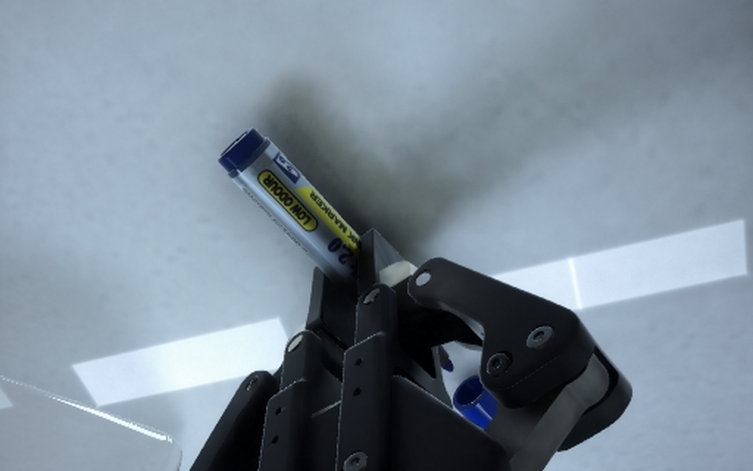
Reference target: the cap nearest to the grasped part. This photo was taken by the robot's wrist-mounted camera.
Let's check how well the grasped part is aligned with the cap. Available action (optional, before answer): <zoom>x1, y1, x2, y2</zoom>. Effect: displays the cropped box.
<zoom>380, 321, 530, 471</zoom>
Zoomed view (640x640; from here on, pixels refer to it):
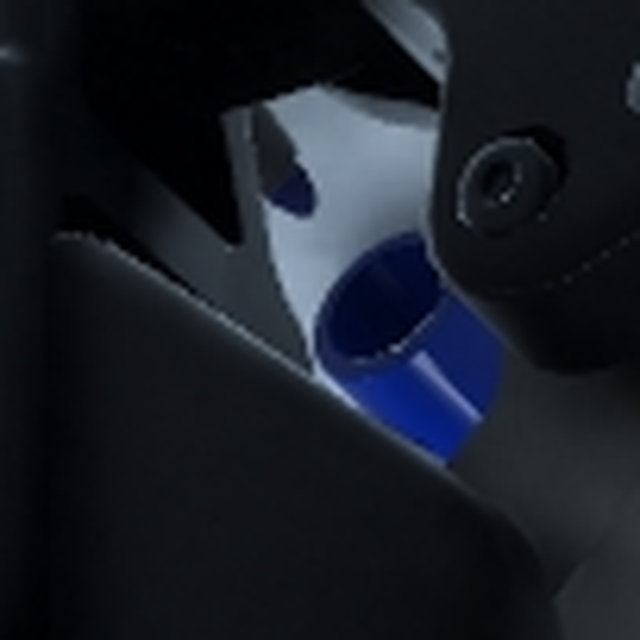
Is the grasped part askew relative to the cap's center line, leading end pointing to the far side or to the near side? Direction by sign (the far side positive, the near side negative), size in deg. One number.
4
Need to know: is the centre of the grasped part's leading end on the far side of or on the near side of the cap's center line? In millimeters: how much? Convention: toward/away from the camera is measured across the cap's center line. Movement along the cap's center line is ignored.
far side, 2.4 mm
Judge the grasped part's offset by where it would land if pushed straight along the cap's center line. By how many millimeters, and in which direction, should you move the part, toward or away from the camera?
2.4 mm toward the camera
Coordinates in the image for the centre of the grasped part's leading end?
(312, 212)
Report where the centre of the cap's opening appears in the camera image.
(386, 300)
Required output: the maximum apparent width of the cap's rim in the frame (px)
143 px
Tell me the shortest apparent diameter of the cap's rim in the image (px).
84 px
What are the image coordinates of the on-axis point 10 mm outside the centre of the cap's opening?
(324, 232)
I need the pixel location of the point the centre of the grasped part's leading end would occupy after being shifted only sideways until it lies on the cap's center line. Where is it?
(318, 225)
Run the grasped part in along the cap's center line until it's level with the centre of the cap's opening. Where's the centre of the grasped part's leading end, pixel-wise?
(379, 287)
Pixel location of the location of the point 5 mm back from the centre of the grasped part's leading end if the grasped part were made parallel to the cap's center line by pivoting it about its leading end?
(280, 178)
